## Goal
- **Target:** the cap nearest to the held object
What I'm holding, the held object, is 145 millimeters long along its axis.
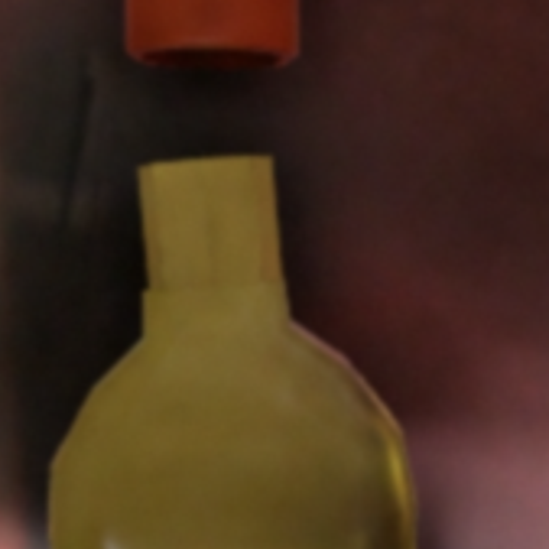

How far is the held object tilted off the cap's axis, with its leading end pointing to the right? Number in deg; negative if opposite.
-5

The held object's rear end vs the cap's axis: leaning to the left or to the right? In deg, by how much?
right, 5°
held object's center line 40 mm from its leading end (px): (234, 491)

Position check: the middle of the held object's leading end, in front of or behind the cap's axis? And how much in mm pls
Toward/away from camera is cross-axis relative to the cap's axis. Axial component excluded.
Unclear from this view: probably between 6.0 mm in front and 6.0 mm behind. A closer look or another angle would help.
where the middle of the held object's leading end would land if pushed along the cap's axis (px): (205, 57)

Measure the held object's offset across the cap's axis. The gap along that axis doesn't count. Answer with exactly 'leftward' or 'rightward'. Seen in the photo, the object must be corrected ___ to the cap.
rightward
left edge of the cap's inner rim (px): (139, 57)
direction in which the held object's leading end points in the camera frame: [-0.08, -0.99, -0.07]
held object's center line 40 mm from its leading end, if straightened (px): (203, 492)
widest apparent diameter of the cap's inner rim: 144 px
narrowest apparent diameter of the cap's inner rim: 21 px
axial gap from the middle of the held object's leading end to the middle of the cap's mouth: 12.3 mm
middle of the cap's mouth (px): (212, 58)
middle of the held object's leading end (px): (204, 162)
